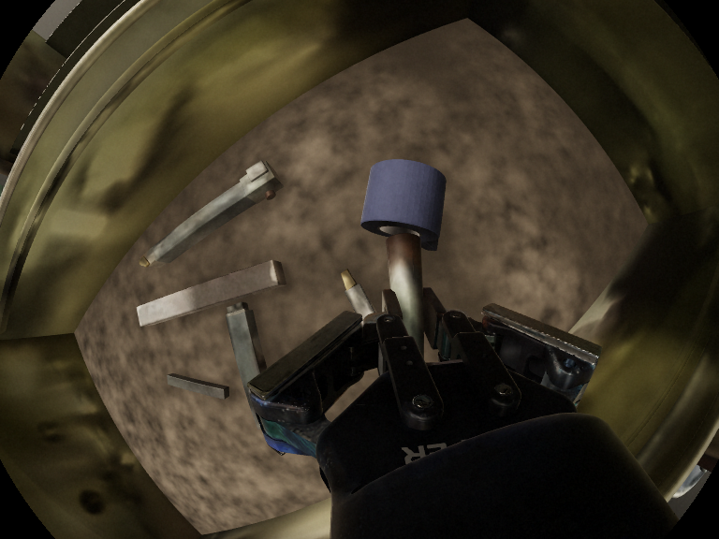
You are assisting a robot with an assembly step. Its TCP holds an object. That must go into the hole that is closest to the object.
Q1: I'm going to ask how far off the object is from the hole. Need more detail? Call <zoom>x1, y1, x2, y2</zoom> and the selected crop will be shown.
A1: <zoom>310, 220, 470, 380</zoom>
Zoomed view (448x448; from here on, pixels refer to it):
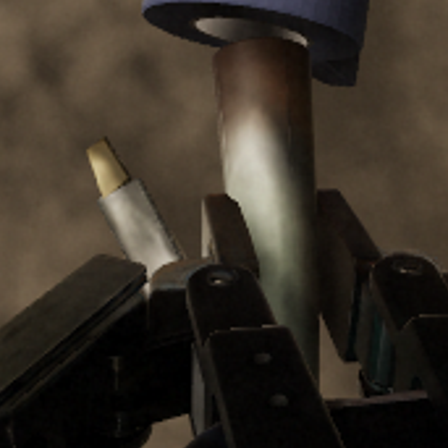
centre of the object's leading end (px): [260, 57]
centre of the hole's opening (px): [251, 33]
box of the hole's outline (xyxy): [195, 17, 307, 48]
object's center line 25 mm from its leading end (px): [268, 163]
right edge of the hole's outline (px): [307, 43]
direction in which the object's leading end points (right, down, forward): [-0.02, -0.95, 0.32]
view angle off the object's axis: 66.0°
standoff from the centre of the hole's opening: 4.5 mm
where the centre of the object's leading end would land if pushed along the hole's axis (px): [263, 38]
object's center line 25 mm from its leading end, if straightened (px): [242, 166]

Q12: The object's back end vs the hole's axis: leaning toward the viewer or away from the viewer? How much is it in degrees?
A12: toward, 14.2°

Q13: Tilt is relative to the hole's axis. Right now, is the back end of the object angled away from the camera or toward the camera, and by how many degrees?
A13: Toward the camera, 14.2 degrees

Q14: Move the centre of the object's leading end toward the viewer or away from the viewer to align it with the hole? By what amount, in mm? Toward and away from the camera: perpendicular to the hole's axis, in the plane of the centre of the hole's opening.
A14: Unclear from this view: somewhere between 7.0 mm toward and 5.0 mm away. I'd look again from closer, or from another side.

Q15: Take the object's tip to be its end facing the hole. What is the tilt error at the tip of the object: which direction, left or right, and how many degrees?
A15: Left, 12.7°

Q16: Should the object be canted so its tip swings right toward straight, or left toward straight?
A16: Right
